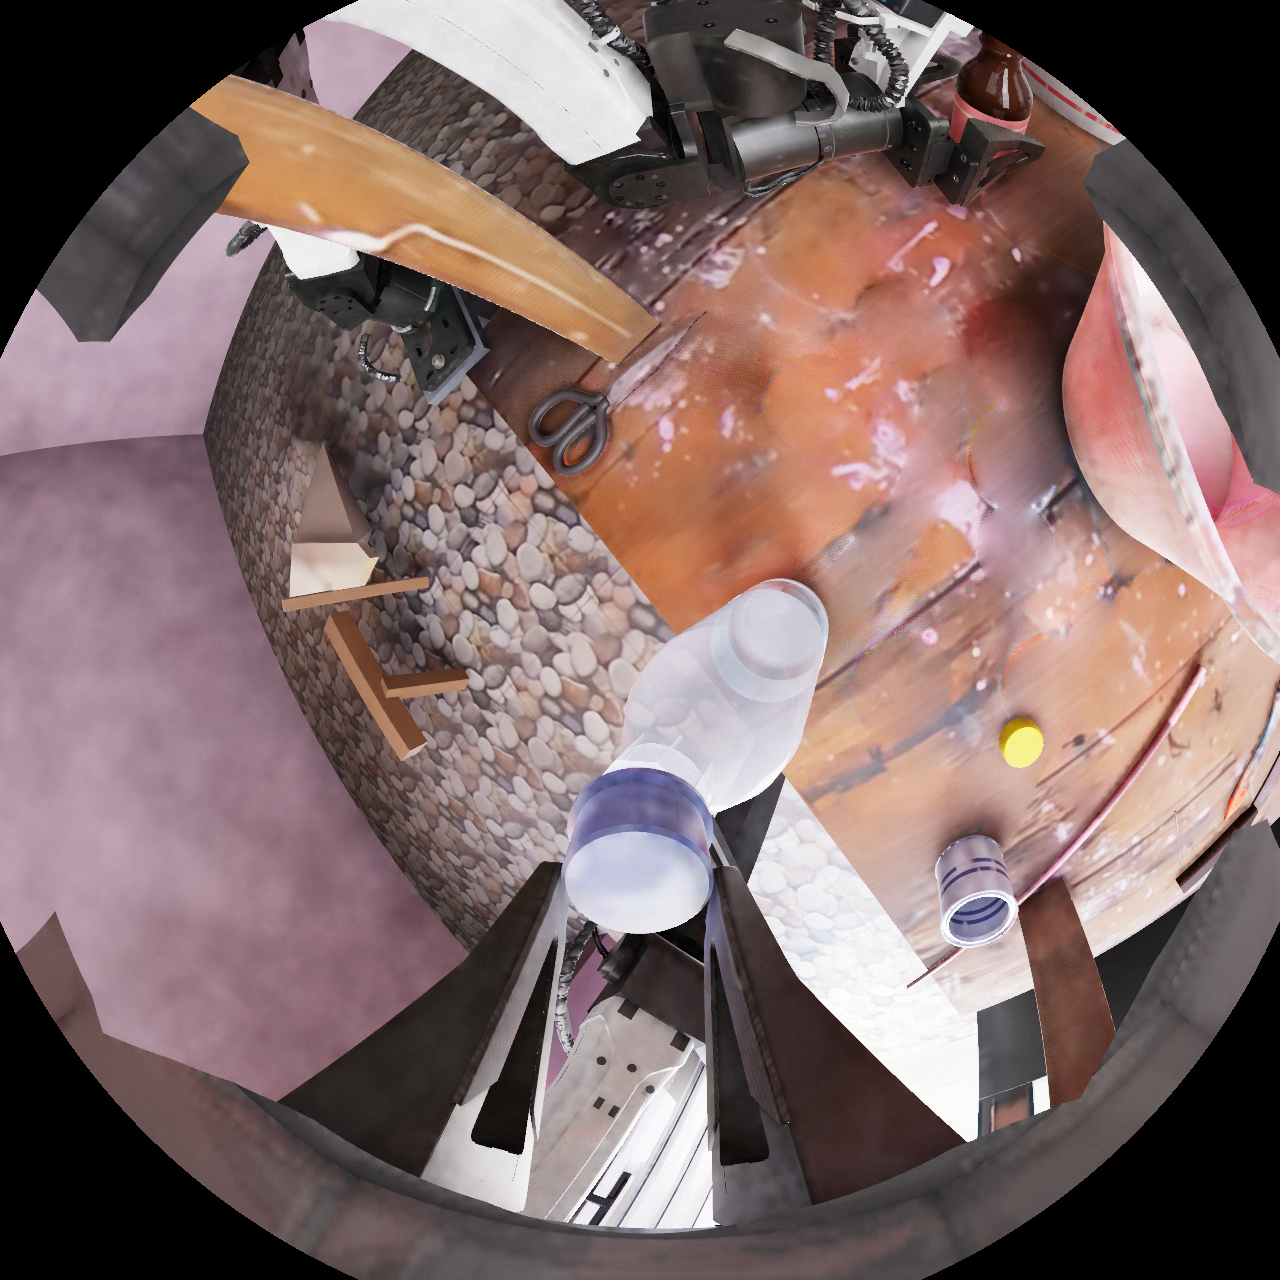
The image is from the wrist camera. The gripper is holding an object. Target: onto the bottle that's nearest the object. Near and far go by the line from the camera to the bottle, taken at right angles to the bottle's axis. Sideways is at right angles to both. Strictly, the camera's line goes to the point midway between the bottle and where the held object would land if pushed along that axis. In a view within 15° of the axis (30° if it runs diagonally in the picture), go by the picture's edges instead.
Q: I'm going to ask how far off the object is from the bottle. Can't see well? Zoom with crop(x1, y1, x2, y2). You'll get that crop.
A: crop(520, 680, 780, 940)
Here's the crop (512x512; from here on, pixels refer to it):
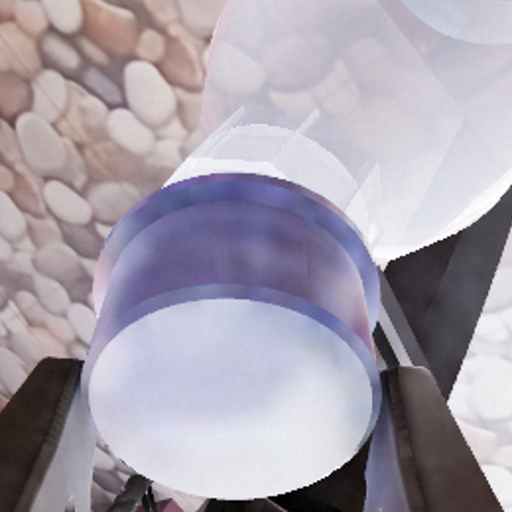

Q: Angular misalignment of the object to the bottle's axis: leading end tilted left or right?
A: Left

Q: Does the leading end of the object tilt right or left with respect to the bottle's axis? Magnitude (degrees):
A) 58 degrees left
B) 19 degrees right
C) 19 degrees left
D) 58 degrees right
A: C

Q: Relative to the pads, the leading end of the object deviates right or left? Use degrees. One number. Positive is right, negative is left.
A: 0

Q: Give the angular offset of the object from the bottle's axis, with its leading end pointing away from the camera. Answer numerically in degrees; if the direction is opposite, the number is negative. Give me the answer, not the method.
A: 13

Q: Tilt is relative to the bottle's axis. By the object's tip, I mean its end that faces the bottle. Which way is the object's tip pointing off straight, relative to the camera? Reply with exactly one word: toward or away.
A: away
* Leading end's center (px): (236, 294)
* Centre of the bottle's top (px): (244, 251)
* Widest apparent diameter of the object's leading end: 282 px
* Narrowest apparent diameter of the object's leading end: 223 px
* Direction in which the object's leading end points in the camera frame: [0.03, -0.23, 0.97]
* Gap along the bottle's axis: 7.3 mm
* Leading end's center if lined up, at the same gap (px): (218, 283)
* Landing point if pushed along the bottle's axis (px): (261, 261)
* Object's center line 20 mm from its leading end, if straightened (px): (153, 398)
